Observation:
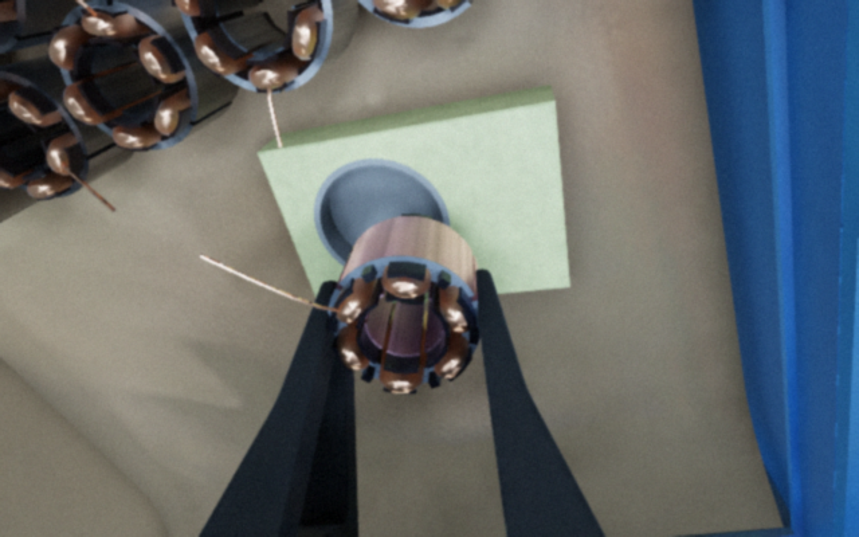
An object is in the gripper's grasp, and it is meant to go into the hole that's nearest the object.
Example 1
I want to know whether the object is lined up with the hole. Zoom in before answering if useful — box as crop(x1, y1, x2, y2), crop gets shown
crop(280, 150, 580, 450)
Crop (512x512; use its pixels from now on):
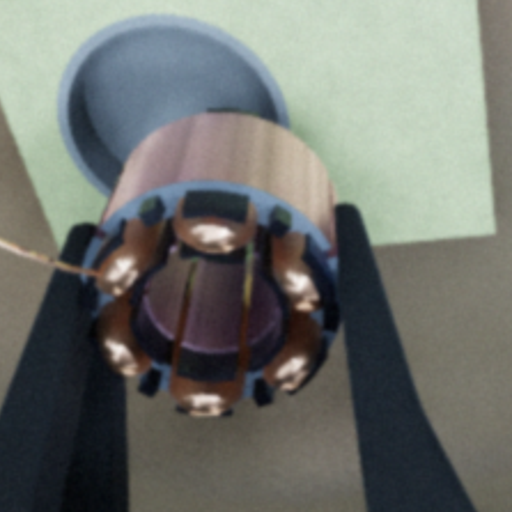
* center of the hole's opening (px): (172, 127)
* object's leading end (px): (227, 202)
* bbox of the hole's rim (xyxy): [68, 25, 279, 216]
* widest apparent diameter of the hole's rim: 217 px
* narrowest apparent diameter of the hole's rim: 184 px
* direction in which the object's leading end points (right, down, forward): [0.05, -0.48, 0.88]
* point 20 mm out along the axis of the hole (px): (145, 185)
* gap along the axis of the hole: 15 mm
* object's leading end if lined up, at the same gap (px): (153, 168)
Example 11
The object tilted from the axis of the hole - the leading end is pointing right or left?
left
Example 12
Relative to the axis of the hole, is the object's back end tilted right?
yes
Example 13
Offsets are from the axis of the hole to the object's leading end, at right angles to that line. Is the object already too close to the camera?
No
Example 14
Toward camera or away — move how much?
1 mm toward the camera.
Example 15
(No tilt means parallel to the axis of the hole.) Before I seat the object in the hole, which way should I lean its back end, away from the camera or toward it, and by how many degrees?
Away from the camera, by 6 degrees.
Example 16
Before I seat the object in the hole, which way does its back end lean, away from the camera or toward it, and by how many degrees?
Toward the camera, by 6 degrees.
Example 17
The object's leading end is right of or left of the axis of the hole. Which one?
right
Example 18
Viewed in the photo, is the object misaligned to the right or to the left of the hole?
Right
